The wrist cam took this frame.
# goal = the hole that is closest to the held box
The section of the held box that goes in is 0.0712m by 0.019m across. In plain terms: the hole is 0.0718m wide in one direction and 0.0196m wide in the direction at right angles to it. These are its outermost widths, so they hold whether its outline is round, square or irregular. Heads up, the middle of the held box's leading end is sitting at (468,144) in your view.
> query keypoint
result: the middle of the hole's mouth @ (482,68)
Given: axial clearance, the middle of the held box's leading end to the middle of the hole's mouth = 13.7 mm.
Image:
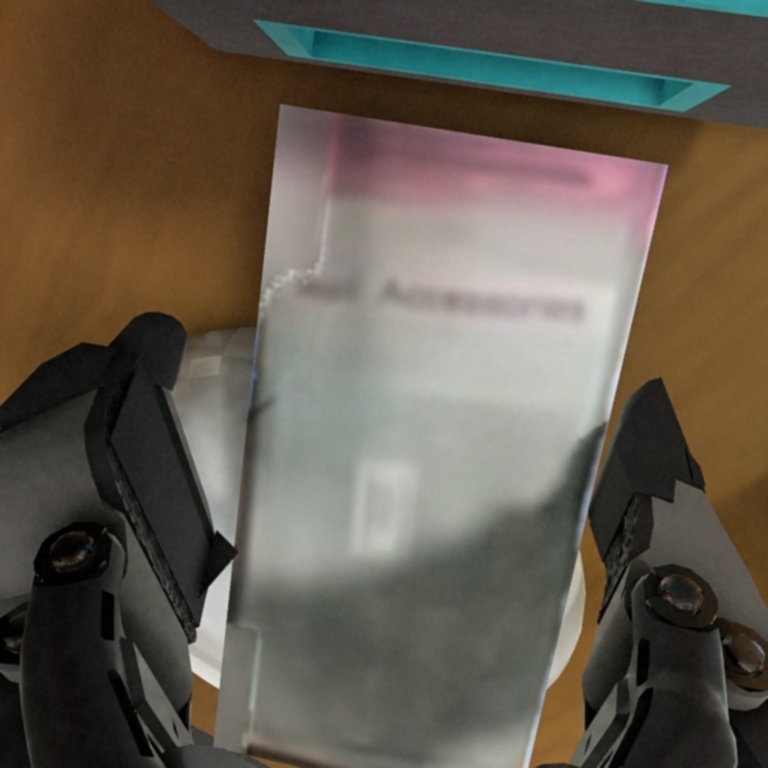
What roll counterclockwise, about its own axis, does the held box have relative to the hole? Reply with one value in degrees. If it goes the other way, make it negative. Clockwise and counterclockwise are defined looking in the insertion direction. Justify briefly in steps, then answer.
Across its leading end, its midline runs from (293,117) to (650,173)
Matched to the hole, that would run from (293,117) to (651,173)
So it's rolled about 0°
Answer: 0
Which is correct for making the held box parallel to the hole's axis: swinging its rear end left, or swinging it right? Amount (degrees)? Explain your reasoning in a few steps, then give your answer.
Leading end at (468,144)
50 mm back along its center line: (422,390)
If it were straight, that would be at (424,387)
The difference has a component of 1.4 px left
At about 4.66 px/mm, that's 1.4 / 4.66 = 0.3 mm
Its rear end leans asin(0.3 / 50) = 0° that way
Answer: 0°
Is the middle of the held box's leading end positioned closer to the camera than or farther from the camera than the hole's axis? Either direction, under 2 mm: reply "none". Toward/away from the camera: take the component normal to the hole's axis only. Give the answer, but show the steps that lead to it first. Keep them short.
Leading end at (468,144), hole at (482,68)
Gap along the axis ≈ 13.7 mm
Pushed straight in, it lands at (481,69)
Its miss has a component of 0.4 px farther from the camera
Scale that way ≈ 1.38 px/mm
Offset = 0.4 / 1.38 = 0.3 mm
Answer: none
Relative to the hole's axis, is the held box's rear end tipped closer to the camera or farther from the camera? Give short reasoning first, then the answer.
If it were straight, the held box would be seen about 83° from end-on
It's seen about 79° from end-on
Its rear end leans 83 - 79 = 4° closer to the camera, so its leading end points farther from the camera
Answer: closer
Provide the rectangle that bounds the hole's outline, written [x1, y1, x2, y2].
[285, 26, 694, 106]
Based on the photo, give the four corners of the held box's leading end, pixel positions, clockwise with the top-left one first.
(280,104), (668,165), (636,181), (304,128)
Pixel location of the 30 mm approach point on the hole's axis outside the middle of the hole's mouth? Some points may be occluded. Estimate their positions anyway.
(453,229)
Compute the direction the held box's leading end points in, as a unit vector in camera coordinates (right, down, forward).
[0.17, -0.97, -0.19]
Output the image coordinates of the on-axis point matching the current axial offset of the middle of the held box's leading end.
(468,144)
